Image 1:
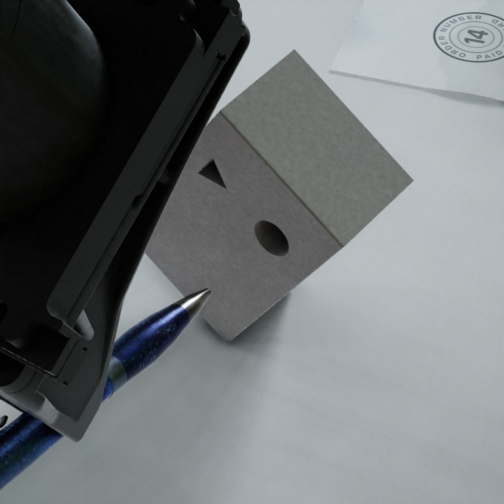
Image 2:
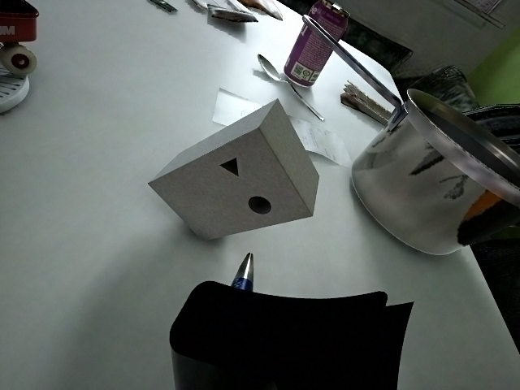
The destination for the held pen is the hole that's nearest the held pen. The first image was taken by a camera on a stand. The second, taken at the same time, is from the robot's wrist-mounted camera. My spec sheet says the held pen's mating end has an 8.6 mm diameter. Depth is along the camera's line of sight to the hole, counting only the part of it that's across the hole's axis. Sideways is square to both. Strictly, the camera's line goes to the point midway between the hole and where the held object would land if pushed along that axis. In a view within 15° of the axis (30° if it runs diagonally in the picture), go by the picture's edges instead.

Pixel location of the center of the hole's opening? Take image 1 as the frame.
(271, 238)
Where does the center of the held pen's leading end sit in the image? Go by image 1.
(207, 292)
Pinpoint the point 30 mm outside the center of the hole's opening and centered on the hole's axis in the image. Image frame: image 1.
(208, 295)
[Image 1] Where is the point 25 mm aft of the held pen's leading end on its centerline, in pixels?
(155, 334)
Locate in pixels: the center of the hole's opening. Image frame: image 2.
(259, 205)
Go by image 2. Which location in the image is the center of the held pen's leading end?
(250, 254)
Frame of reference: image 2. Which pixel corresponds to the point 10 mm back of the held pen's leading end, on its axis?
(245, 274)
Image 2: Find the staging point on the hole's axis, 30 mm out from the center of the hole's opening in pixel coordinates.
(240, 250)
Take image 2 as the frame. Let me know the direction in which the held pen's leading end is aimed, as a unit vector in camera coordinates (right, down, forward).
[0.15, -0.54, 0.82]
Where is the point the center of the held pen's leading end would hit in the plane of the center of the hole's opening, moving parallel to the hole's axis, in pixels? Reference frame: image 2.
(270, 200)
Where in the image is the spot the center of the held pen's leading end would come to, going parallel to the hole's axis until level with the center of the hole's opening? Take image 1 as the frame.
(280, 226)
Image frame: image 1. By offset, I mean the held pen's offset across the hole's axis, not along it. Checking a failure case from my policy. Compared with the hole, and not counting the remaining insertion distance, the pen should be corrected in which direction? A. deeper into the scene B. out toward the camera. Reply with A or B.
A
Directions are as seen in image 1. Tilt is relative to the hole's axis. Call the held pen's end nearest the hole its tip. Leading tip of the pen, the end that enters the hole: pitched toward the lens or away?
Away
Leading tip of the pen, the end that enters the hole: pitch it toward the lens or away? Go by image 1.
Toward the lens
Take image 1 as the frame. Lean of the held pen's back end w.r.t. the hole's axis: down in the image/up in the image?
up
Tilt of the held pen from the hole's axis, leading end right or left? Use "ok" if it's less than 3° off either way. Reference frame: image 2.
left
